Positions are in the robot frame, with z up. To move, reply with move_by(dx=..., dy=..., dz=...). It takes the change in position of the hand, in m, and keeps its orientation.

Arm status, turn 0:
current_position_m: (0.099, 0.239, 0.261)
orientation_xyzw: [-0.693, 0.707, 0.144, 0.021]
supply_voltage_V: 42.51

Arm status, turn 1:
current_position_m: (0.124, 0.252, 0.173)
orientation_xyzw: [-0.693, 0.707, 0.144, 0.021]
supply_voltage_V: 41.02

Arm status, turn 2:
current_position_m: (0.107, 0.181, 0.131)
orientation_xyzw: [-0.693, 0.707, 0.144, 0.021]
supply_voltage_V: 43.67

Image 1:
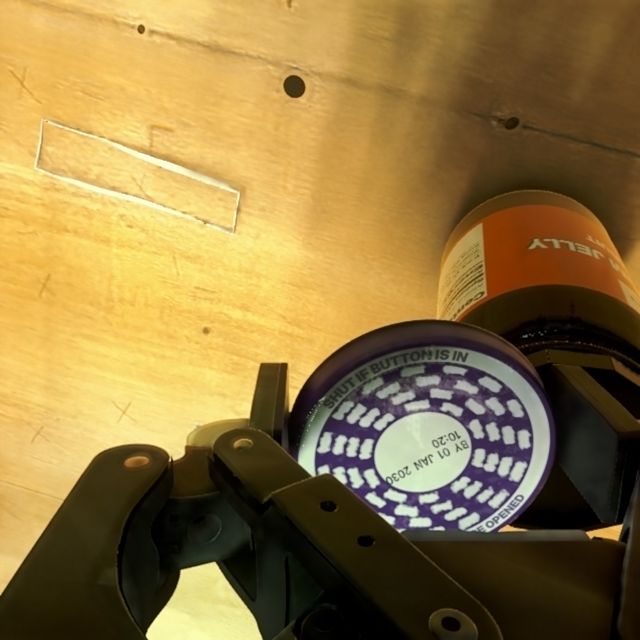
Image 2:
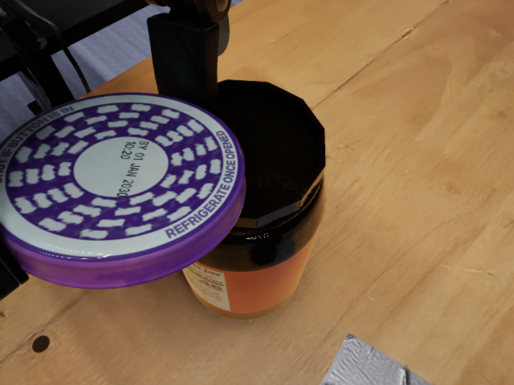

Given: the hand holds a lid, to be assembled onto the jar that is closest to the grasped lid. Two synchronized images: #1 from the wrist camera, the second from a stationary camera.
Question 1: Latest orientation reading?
[-0.693, 0.707, 0.144, 0.021]
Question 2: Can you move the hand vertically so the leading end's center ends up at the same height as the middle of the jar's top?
move_by(dx=0.000, dy=0.000, dz=-0.014)
